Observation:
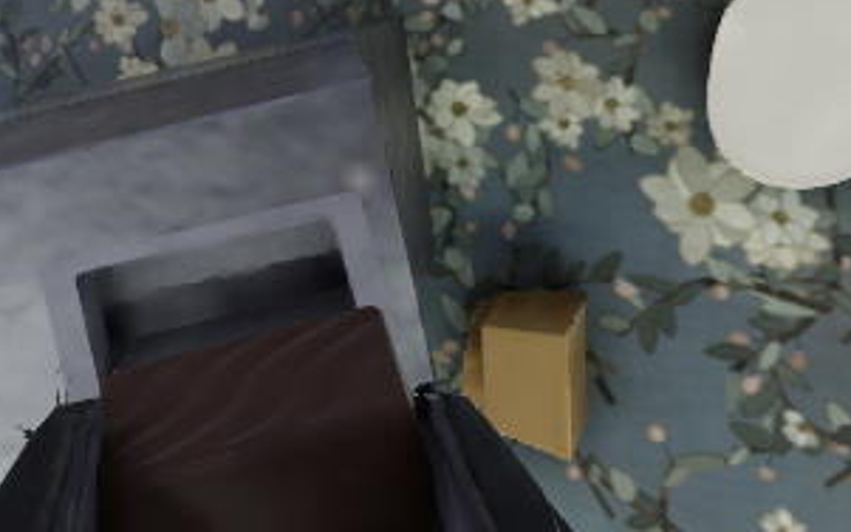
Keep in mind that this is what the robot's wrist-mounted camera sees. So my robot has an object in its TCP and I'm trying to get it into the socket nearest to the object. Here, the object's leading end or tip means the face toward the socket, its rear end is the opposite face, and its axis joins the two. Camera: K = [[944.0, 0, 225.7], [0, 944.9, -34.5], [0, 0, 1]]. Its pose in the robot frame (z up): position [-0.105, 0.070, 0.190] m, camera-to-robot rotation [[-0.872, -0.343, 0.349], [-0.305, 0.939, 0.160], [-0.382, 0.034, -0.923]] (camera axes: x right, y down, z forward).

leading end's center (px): (257,389)
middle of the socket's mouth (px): (217,305)
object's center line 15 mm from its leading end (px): (260,478)
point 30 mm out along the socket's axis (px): (227,456)
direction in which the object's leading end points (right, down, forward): [0.02, -0.14, 0.99]
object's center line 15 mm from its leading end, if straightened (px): (269,485)
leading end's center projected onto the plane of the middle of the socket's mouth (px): (244,282)
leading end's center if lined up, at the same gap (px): (224,416)
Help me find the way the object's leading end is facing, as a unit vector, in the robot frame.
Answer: [0.38, 0.02, -0.93]
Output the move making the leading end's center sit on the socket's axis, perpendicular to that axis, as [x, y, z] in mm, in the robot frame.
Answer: [2.3, 4.3, 1.1]
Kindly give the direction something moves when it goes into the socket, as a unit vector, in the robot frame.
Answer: [0.45, -0.01, -0.89]
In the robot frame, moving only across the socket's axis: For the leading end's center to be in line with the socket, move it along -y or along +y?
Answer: +y
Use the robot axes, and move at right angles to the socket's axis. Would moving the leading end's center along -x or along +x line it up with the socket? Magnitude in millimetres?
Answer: +x, 2 mm
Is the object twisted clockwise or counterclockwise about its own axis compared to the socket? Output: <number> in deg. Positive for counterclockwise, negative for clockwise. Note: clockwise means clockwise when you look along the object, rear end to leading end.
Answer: 3
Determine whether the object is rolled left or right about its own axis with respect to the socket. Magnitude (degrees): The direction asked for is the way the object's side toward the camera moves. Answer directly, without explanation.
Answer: left, 3°
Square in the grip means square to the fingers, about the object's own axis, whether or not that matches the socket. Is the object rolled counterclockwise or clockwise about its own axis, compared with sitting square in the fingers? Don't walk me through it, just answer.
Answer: counterclockwise
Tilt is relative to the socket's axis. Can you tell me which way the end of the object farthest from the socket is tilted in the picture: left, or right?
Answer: Left
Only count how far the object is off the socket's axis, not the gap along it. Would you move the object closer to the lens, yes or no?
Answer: No
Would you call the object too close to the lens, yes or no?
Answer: Yes
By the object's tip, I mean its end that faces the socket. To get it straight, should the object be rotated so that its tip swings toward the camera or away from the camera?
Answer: Toward the camera
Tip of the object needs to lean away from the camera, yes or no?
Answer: No
